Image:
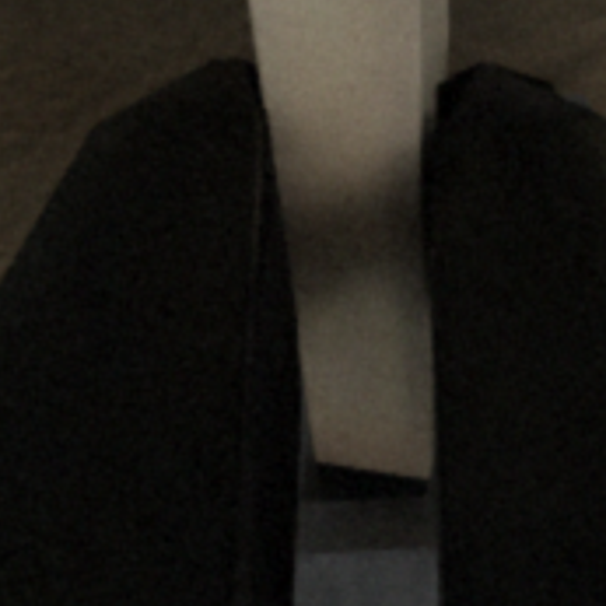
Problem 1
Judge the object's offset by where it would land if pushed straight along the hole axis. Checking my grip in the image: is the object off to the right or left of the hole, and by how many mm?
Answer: Right, 1.7 mm
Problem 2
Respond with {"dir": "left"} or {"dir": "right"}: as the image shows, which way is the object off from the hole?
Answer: {"dir": "right"}
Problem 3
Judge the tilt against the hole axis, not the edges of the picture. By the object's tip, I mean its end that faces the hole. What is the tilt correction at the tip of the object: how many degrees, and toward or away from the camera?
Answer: 20° toward the camera
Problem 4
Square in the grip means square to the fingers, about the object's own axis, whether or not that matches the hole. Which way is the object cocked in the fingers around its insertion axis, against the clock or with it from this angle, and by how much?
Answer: With the clock, 12°
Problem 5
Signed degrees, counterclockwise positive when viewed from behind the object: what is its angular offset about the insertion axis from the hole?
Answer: -11
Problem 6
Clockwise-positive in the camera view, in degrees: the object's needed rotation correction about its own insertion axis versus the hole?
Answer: -11°
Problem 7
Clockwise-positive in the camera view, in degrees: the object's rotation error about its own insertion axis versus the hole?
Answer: 11°
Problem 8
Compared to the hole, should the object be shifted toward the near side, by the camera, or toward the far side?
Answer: Toward the far side, 2.7 mm.
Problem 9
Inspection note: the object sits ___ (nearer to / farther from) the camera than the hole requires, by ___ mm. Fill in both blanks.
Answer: Nearer to, 2.7 mm
